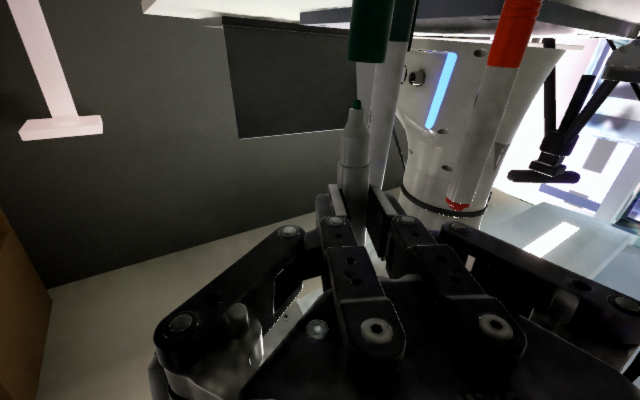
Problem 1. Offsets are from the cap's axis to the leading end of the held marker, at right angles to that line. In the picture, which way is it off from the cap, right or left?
left
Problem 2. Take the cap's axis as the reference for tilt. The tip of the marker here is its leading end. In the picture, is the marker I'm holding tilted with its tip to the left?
Yes
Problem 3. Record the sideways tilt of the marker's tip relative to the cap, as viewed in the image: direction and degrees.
Left, 3°
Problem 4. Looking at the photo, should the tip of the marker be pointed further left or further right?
It should be pointed further right.
